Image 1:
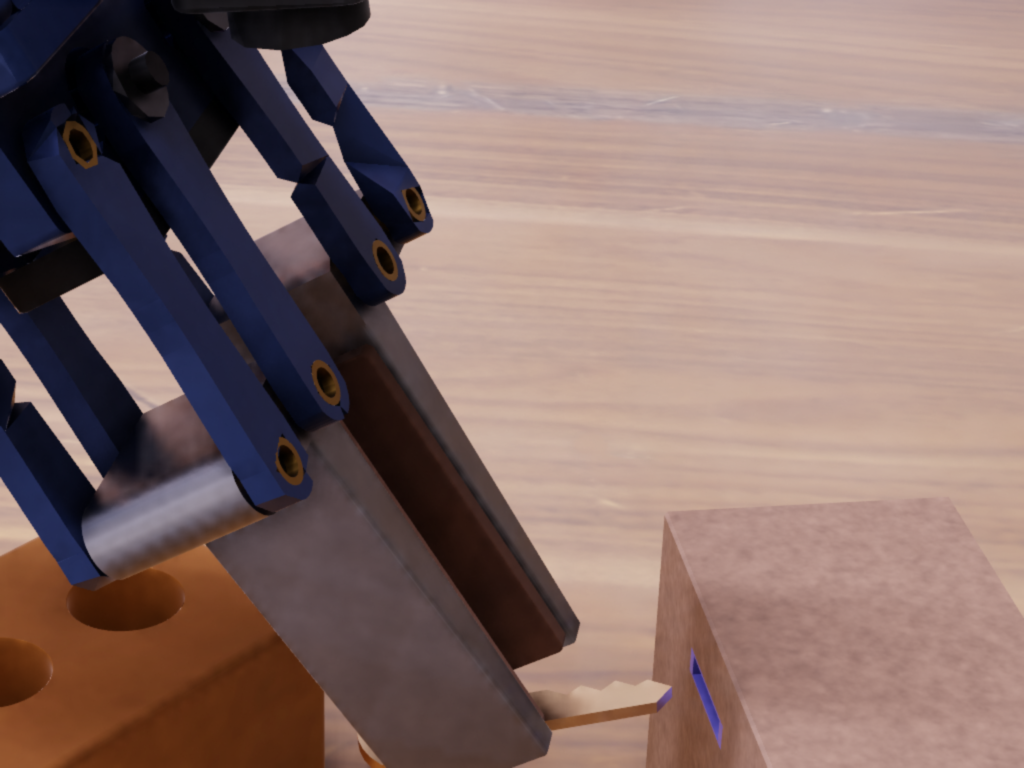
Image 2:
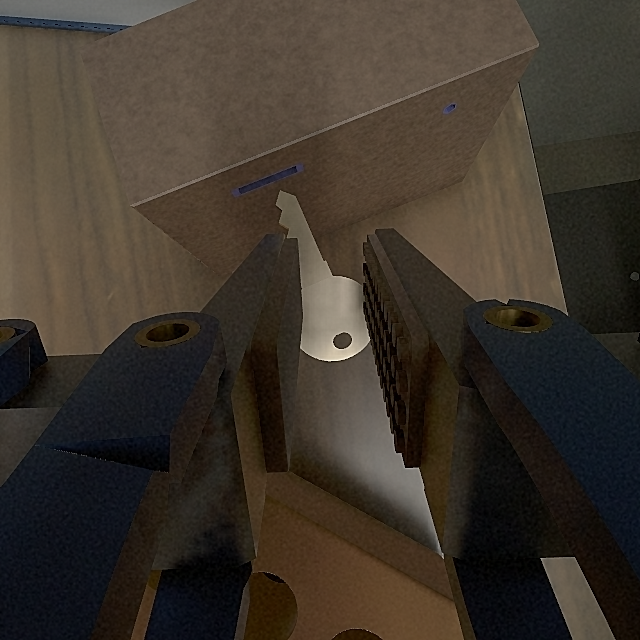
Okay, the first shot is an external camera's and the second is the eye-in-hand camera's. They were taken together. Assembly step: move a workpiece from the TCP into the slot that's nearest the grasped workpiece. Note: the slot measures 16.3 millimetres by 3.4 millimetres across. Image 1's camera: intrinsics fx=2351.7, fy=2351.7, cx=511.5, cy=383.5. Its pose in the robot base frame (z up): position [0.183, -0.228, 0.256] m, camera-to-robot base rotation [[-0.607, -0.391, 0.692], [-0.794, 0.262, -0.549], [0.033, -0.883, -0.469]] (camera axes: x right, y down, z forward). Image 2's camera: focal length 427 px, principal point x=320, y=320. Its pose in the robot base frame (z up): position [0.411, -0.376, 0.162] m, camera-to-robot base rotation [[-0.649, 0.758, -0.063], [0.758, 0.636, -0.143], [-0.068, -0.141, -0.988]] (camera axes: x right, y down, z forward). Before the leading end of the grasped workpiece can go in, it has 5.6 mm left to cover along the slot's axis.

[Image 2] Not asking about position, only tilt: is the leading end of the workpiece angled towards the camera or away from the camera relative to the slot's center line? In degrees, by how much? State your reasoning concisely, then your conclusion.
If it were straight, the workpiece would be seen about 64° from end-on
It's seen about 69° from end-on
Its rear end leans 69 - 64 = 5° away from the camera, so its leading end points towards the camera
Final answer: 5° towards
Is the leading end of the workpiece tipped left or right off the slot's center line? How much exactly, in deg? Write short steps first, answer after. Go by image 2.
Leading end at x=281, y=191
30 mm back along its center line: x=325, y=300
If it were straight, that would be at x=323, y=299
The difference has a component of 1.5 px right
At about 4.05 px/mm, that's 1.5 / 4.05 = 0.4 mm
Its rear end leans asin(0.4 / 30) = 1° that way, so its leading end points left
Final answer: 1° left
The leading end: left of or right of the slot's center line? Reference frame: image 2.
right
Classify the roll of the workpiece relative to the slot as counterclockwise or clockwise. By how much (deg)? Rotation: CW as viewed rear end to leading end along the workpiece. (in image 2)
1° clockwise
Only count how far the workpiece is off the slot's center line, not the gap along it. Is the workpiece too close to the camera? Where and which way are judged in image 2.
Yes.
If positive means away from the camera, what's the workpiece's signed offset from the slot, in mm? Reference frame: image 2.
-2.8 mm
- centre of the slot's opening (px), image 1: x=705, y=697
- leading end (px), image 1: x=672, y=692
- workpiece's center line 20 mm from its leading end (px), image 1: x=535, y=713
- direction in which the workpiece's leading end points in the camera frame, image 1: [0.98, -0.13, 0.12]
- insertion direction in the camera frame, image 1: [0.99, -0.04, 0.15]
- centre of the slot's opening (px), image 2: x=267, y=180
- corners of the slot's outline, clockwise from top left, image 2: x=237, y=188, x=295, y=165, x=297, y=172, x=240, y=194
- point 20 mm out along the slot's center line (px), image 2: x=294, y=248
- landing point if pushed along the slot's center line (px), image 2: x=273, y=172
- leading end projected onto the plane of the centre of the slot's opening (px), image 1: x=710, y=689
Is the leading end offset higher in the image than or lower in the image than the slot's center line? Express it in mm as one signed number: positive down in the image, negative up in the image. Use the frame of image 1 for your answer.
-1.0
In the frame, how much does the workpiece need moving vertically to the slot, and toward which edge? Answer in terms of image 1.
1.0 mm, toward the bottom edge
